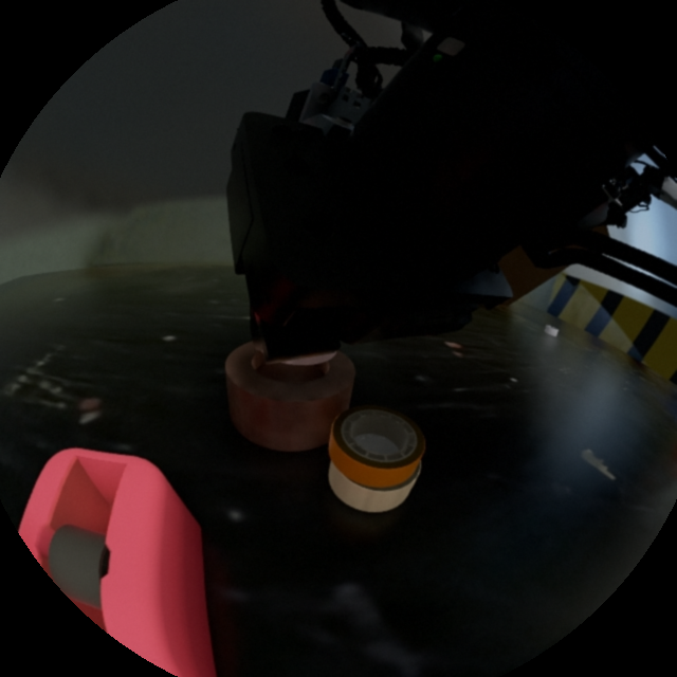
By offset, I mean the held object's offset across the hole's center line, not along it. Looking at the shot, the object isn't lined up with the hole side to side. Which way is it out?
Right
